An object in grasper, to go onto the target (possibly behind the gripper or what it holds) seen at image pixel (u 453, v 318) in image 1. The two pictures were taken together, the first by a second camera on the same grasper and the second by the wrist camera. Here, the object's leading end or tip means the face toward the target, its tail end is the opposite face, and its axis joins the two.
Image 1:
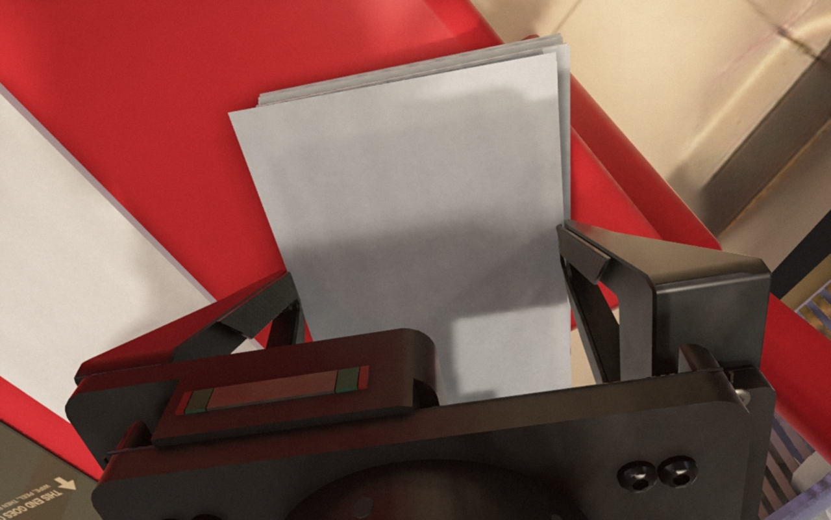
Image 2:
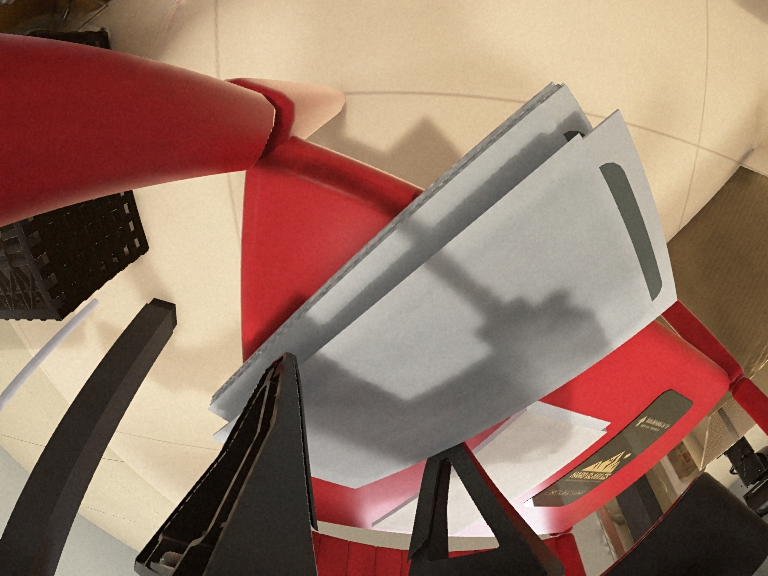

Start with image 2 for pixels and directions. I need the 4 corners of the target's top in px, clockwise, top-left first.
(205, 410), (559, 88), (655, 284), (348, 482)

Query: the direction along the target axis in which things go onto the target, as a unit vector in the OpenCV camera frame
[-0.03, -0.52, 0.85]

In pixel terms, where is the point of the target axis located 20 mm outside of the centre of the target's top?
(429, 407)

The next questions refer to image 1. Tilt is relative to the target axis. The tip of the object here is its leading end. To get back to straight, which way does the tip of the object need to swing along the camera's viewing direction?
Toward the camera

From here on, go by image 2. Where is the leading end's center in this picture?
(439, 387)

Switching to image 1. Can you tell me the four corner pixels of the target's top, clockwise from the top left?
(253, 109), (572, 44), (572, 443), (381, 483)

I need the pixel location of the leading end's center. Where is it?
(440, 342)

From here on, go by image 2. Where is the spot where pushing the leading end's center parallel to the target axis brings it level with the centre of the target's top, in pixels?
(435, 369)

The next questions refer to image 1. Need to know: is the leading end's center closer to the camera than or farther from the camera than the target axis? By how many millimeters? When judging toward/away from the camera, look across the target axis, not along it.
Farther, 1.2 mm

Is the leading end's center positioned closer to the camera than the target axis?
No

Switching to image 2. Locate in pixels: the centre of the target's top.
(421, 363)

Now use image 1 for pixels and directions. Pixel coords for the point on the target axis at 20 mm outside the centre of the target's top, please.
(463, 360)

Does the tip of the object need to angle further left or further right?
Further left

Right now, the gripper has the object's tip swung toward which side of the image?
Right

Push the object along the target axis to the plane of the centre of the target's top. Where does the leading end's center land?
(436, 325)

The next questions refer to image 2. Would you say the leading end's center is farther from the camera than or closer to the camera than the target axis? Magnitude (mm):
Farther, 4.3 mm

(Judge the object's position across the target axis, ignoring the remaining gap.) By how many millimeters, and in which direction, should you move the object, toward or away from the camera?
4.3 mm toward the camera
